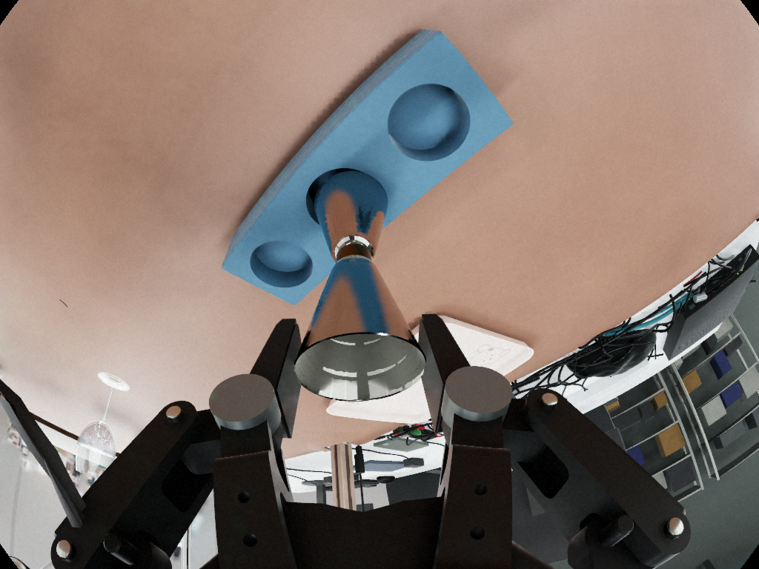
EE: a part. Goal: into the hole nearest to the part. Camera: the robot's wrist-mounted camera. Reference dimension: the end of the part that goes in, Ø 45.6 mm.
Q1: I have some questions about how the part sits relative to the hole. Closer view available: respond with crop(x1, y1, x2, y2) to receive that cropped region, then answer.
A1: crop(140, 100, 490, 450)
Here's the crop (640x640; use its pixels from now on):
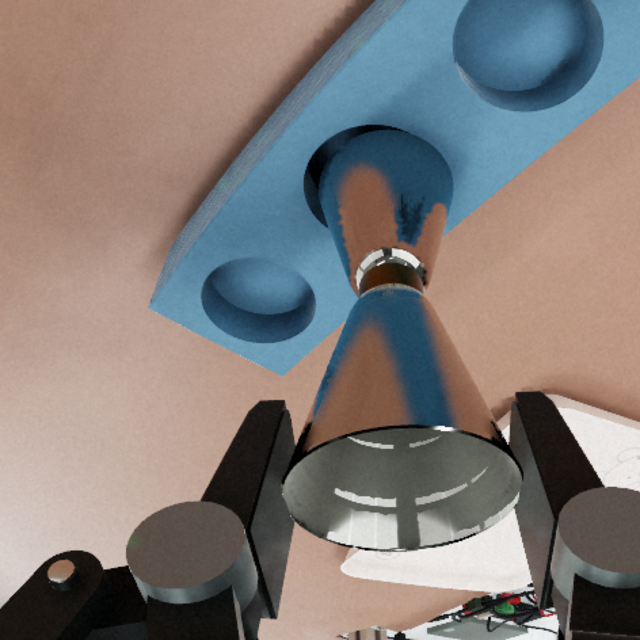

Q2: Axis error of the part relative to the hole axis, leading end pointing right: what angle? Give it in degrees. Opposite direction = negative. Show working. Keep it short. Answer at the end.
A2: Leading end at (386,191)
50 mm back along its center line: (390,281)
If it were straight, that would be at (391,289)
The difference has a component of 0.9 px left
At about 3.69 px/mm, that's 0.9 / 3.69 = 0.2 mm
Its rear end leans asin(0.2 / 50) = 0° that way
Answer: 0

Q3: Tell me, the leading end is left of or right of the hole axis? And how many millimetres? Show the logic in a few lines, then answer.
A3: Leading end at (386,191), hole at (372,186)
Gap along the axis ≈ 3.6 mm
Pushed straight in, it lands at (386,185)
Its miss has a component of 13.3 px right
Scale that way ≈ 2.91 px/mm
Offset = 13.3 / 2.91 = 4.6 mm
Answer: 4.6 mm right

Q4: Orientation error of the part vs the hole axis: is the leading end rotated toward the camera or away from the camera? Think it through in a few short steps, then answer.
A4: Leading end at (386,191)
50 mm back along its center line: (390,281)
If it were straight, that would be at (391,289)
The difference has a component of 8.2 px toward the camera
At about 2.75 px/mm, that's 8.2 / 2.75 = 3.0 mm
Its rear end leans asin(3.0 / 50) = 3° that way, so its leading end points away from the camera
Answer: Away
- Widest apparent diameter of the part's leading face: 134 px
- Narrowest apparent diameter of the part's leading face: 116 px
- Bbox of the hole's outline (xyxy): [303, 124, 442, 241]
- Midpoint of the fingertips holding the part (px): (401,436)
